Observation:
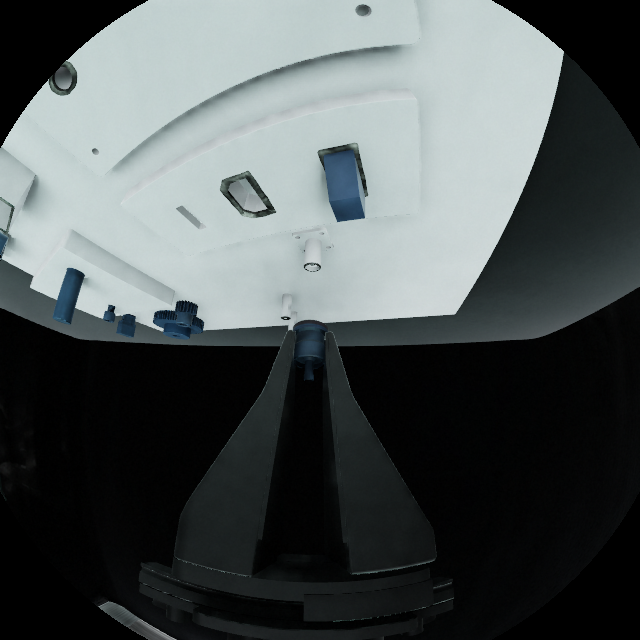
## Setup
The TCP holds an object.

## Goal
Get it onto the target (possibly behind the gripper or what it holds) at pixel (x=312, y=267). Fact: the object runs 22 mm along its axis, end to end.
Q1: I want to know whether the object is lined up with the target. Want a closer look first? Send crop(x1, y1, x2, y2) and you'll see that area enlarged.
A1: crop(230, 210, 440, 420)
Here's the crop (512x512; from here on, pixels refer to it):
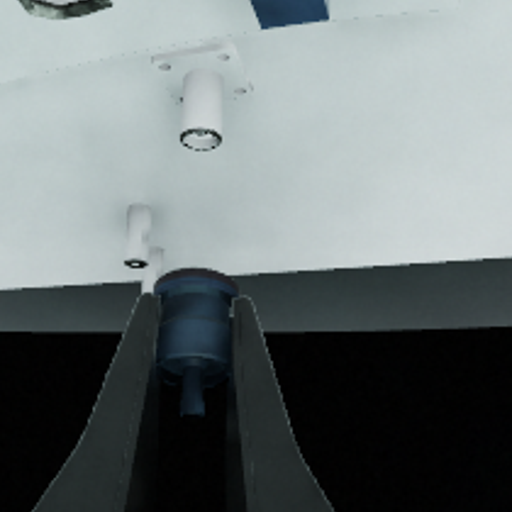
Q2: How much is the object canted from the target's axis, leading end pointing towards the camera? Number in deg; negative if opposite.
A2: -16
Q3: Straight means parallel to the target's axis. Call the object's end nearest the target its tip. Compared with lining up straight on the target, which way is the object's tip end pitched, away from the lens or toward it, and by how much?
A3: Away from the lens, 16°
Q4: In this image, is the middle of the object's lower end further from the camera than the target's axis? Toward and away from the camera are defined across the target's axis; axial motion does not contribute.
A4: no
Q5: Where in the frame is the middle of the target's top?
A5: (200, 141)
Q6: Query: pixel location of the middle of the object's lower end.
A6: (196, 289)
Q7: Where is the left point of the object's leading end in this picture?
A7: (152, 287)
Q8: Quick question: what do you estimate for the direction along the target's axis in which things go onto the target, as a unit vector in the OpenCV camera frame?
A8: [0.03, -0.95, 0.30]
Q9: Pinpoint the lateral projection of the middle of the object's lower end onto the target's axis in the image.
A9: (193, 304)
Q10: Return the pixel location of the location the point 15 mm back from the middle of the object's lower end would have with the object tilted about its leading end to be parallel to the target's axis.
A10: (193, 381)
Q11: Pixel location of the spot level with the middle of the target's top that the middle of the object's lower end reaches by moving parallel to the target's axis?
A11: (203, 115)
